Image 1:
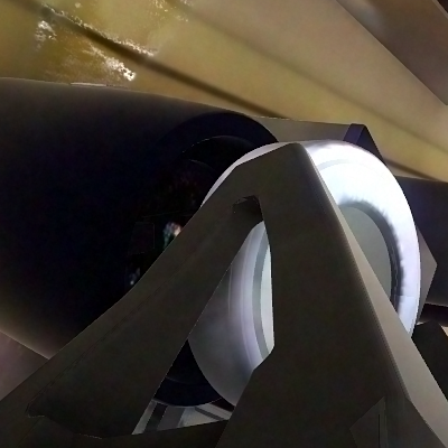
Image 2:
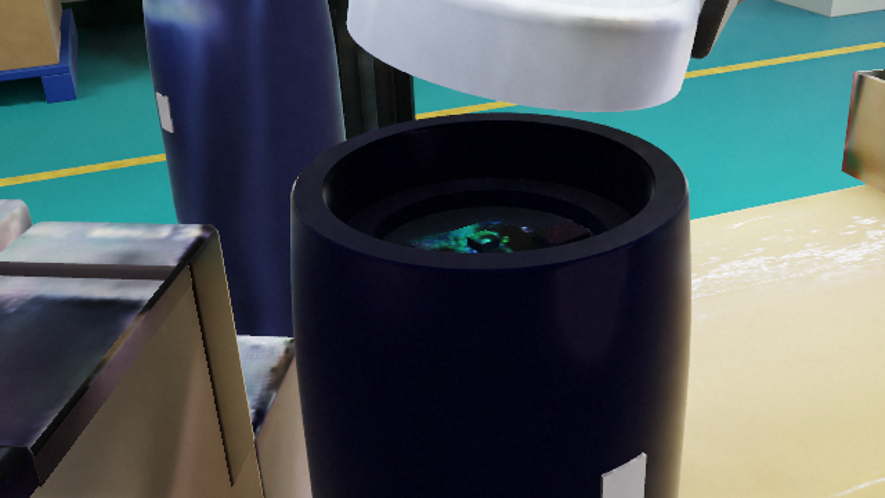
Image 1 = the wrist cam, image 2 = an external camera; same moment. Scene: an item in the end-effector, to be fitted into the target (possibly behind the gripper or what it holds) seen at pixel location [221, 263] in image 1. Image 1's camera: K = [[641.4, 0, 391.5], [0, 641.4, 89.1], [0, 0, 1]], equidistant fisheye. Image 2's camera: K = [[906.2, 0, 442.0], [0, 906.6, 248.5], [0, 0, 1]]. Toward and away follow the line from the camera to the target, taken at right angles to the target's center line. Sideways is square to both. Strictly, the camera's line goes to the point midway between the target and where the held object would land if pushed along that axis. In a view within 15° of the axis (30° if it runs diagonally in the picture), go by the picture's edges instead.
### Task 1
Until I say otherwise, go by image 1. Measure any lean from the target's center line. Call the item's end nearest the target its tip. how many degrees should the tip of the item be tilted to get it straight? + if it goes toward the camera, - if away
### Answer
+10.8°
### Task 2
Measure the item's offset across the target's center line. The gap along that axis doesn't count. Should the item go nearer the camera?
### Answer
No
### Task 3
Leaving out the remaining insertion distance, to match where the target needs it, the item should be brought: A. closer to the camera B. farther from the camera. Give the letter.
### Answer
B
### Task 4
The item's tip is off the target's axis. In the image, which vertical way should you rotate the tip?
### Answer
Up
